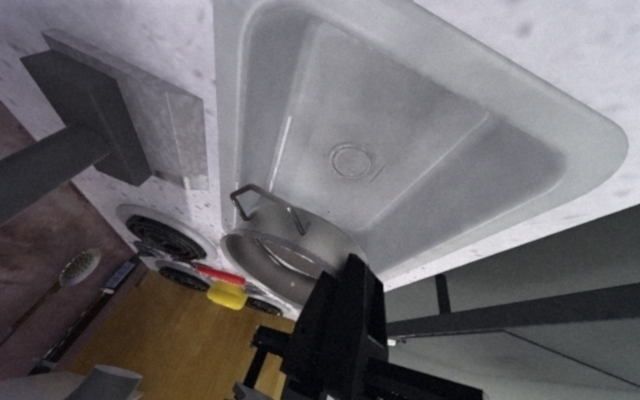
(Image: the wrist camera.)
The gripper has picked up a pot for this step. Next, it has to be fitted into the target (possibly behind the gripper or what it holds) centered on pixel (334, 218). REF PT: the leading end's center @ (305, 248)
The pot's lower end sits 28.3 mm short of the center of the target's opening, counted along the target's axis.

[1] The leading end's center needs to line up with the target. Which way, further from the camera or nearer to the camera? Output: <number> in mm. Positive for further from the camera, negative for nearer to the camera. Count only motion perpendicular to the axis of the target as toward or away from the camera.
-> -6

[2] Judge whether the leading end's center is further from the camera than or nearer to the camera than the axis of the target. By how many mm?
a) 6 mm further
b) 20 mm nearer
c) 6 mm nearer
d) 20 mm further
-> a

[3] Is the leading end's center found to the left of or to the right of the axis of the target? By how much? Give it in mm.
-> 15 mm left

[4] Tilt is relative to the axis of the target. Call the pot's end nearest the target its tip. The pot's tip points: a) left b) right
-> b

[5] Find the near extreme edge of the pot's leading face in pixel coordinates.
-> (312, 210)

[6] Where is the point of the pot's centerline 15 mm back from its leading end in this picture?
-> (296, 266)

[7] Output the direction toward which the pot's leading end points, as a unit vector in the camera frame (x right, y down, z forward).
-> [0.39, -0.68, 0.62]

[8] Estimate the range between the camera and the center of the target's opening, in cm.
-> 16.4 cm

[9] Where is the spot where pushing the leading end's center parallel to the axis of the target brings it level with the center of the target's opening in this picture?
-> (315, 217)

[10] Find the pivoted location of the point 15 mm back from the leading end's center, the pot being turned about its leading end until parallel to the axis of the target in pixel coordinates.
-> (299, 268)
